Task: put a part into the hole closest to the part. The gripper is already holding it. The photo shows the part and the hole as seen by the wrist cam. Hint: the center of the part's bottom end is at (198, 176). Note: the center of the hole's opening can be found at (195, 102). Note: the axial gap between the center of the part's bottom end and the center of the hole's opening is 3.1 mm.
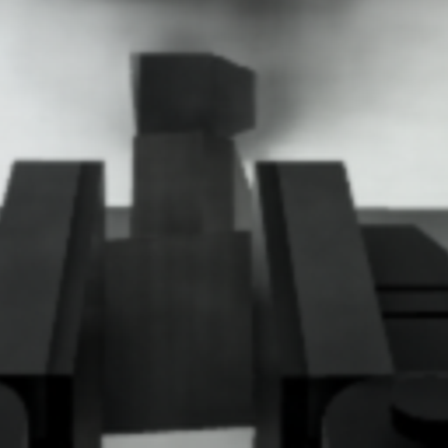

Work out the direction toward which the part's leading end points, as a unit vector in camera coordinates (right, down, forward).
[0.00, -0.81, 0.59]
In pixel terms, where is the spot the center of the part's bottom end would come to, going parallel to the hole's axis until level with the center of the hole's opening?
(199, 142)
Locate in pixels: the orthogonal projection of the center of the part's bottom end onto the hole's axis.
(194, 136)
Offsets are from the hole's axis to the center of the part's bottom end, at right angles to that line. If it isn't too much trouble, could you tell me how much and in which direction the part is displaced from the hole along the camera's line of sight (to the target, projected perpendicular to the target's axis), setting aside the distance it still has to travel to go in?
8.9 mm away from the camera
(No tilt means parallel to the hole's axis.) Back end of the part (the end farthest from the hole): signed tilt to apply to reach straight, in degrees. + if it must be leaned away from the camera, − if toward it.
5°
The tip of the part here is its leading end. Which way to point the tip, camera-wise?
Toward the camera.
